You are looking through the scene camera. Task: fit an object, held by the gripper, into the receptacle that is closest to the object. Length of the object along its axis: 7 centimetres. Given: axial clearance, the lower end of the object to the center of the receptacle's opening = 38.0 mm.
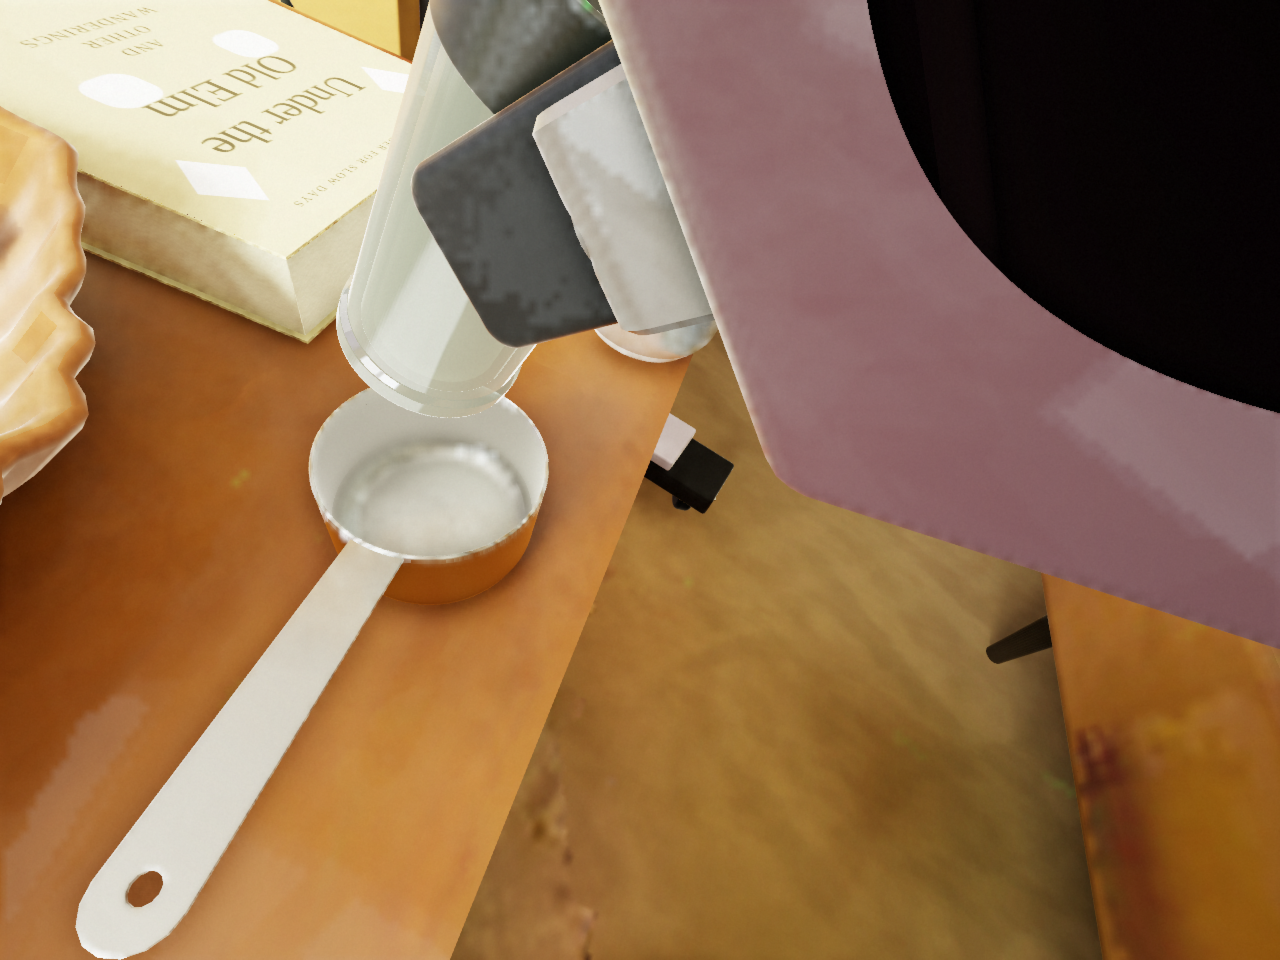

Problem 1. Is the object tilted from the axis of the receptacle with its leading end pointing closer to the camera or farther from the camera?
farther
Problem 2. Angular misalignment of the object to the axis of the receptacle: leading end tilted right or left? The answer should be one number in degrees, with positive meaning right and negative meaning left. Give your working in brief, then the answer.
Leading end at (432, 340)
50 mm back along its center line: (544, 122)
If it were straight, that would be at (426, 33)
The difference has a component of 116.7 px right
At about 8.54 px/mm, that's 116.7 / 8.54 = 13.7 mm
Its upper end leans asin(13.7 / 50) = 16° that way, so its leading end points left
So: -16
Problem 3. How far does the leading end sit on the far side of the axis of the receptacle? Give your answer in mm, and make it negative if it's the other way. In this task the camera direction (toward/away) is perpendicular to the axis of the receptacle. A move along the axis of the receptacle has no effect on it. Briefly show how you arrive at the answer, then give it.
Leading end at (432, 340), receptacle at (436, 458)
Gap along the axis ≈ 38.0 mm
Pushed straight in, it lands at (435, 457)
Its miss has a component of 0.4 px farther from the camera
Scale that way ≈ 3.35 px/mm
Offset = 0.4 / 3.35 = 0.1 mm
So: +0.1
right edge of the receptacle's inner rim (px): (544, 457)
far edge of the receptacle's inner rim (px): (434, 377)
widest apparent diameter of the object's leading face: 190 px
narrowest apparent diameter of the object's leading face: 138 px
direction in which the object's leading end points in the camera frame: [-0.55, 0.36, 0.75]
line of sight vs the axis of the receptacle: 36°
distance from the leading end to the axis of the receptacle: 0.2 mm
